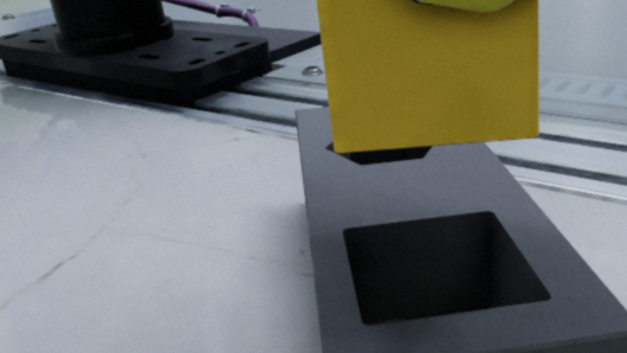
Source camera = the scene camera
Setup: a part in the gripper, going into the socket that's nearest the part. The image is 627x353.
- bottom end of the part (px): (430, 119)
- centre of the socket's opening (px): (436, 260)
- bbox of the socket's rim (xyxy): [341, 210, 553, 326]
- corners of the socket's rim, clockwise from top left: (341, 228), (492, 210), (553, 299), (362, 326)
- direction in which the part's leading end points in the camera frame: [0.09, 0.94, 0.34]
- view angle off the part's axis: 75°
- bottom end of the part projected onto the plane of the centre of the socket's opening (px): (433, 259)
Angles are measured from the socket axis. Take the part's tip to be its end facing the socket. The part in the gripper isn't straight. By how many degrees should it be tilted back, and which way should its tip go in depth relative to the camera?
5°, tip away from the camera
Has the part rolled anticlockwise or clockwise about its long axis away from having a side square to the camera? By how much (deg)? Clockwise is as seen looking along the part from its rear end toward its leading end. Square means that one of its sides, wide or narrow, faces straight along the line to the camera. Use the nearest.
anticlockwise, 2°
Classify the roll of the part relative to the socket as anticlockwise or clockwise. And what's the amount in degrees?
clockwise, 10°
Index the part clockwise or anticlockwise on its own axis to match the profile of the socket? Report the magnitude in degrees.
anticlockwise, 10°
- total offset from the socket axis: 1 mm
